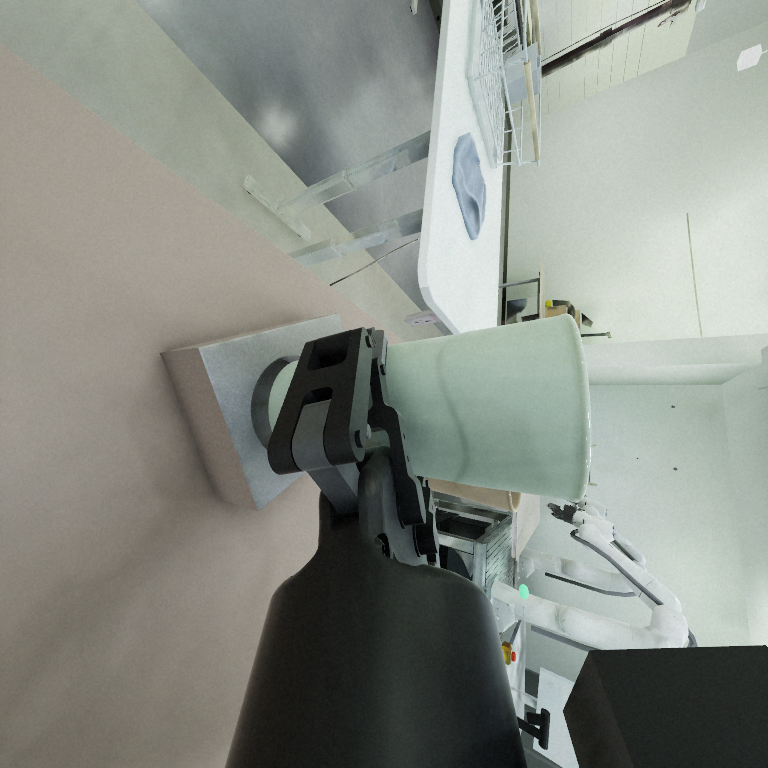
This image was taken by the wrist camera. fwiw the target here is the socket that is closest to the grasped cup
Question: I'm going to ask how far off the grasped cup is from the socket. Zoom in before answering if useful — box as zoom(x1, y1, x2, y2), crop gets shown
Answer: zoom(110, 170, 560, 620)
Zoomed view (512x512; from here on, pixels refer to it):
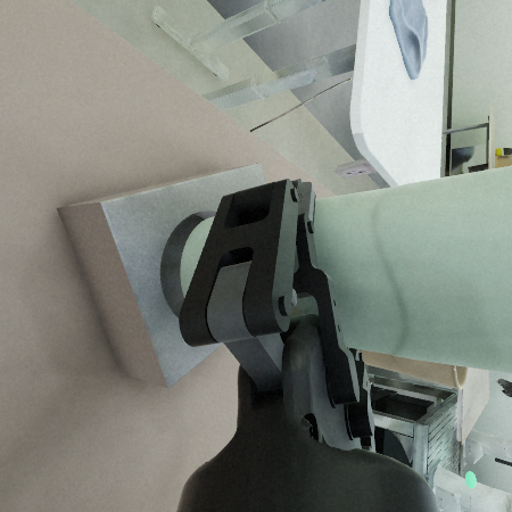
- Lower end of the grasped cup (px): (218, 270)
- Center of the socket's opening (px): (212, 268)
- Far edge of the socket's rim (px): (251, 270)
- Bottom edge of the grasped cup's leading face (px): (216, 324)
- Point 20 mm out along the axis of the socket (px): (236, 269)
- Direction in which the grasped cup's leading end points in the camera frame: [-0.92, 0.04, 0.39]
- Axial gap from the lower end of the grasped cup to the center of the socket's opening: 5.1 mm
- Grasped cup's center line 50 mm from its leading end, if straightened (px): (285, 273)
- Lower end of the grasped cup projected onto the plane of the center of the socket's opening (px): (212, 270)
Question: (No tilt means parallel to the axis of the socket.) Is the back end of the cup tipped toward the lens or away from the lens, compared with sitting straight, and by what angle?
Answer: Away from the lens, 9°
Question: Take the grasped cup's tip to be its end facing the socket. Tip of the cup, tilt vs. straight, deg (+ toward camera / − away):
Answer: 9°
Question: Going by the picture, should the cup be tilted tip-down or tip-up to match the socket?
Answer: tip-up
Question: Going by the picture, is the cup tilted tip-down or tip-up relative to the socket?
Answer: tip-down
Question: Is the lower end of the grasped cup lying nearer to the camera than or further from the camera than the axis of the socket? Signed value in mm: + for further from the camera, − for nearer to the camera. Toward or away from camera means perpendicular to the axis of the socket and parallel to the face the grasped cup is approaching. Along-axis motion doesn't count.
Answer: 0.1
